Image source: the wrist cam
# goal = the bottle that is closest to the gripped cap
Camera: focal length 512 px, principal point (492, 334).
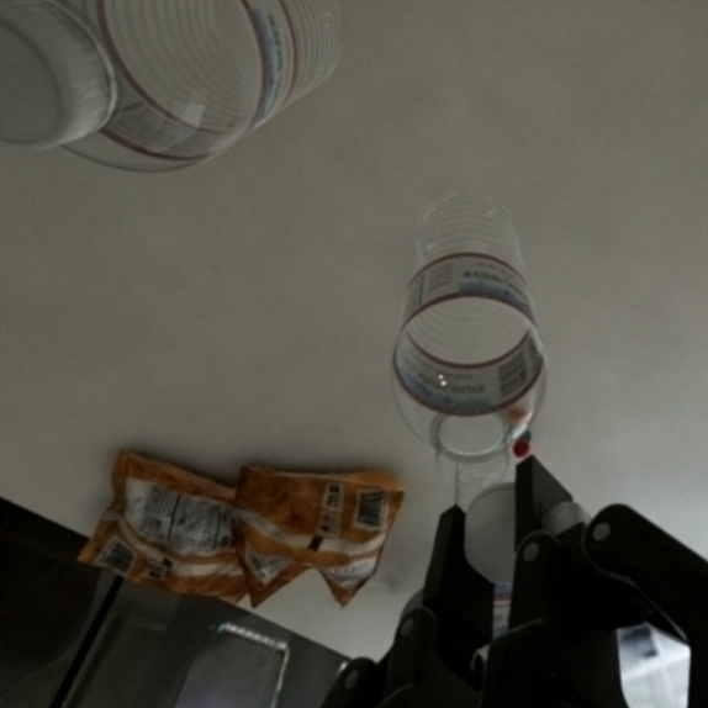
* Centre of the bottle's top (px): (471, 435)
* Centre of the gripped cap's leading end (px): (509, 517)
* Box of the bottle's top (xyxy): [429, 403, 513, 464]
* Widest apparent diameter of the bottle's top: 84 px
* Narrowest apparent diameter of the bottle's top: 60 px
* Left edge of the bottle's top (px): (429, 437)
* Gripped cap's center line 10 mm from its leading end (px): (510, 540)
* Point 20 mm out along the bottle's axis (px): (472, 480)
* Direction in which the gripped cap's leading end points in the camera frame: [0.01, -0.39, 0.92]
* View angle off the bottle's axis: 45 deg
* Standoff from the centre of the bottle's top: 26 mm
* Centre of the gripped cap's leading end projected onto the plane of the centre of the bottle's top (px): (503, 457)

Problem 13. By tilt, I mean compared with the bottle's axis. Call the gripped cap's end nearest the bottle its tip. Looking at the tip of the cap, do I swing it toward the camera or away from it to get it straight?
Toward

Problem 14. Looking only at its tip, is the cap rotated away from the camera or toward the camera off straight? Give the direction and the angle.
Away from the camera, 11°

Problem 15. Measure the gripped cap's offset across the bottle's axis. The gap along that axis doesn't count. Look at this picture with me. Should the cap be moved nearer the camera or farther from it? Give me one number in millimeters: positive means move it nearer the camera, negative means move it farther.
+12 mm

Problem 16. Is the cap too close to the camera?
No.
